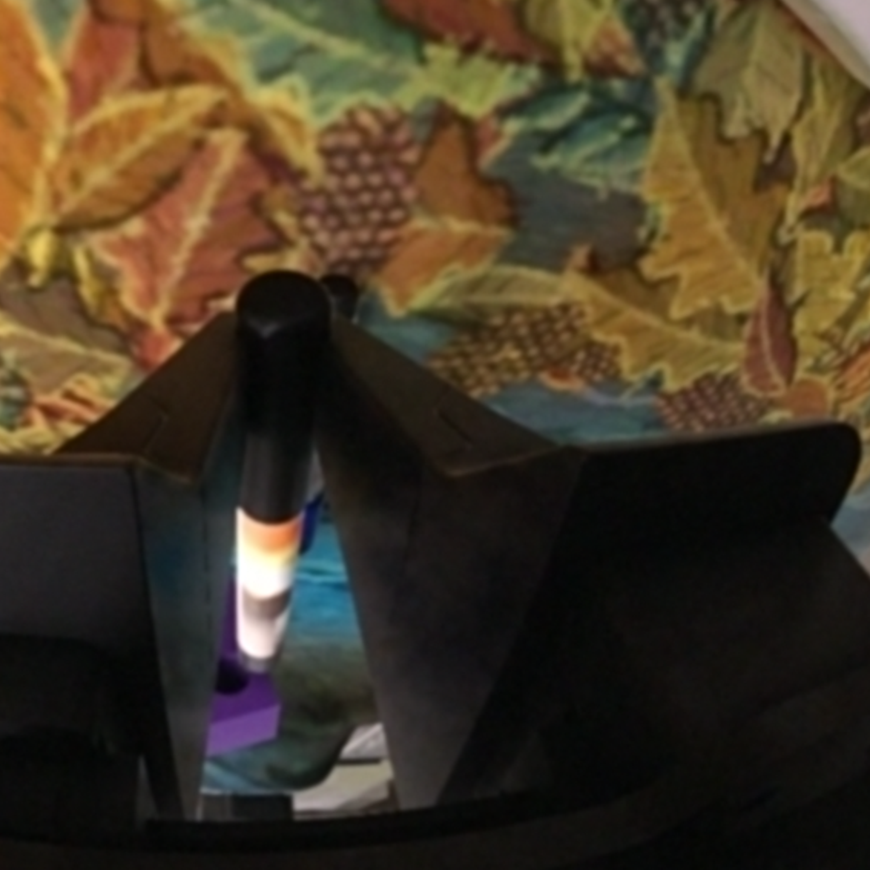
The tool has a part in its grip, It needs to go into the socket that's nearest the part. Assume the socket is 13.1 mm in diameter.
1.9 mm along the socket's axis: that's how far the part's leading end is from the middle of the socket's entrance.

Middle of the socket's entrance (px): (228, 673)
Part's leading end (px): (259, 655)
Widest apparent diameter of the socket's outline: 47 px
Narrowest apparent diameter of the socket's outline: 42 px
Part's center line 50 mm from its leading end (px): (265, 580)
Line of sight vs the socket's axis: 20°
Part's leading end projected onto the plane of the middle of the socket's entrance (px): (259, 657)
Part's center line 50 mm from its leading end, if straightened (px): (263, 576)
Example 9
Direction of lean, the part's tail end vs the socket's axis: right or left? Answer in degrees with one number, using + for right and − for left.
0
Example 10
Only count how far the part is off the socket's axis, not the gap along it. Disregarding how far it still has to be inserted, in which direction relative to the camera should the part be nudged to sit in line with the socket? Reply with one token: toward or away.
toward
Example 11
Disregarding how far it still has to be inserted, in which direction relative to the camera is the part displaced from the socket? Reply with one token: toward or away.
away
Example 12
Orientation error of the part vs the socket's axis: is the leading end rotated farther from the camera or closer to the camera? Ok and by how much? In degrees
Farther, 1°
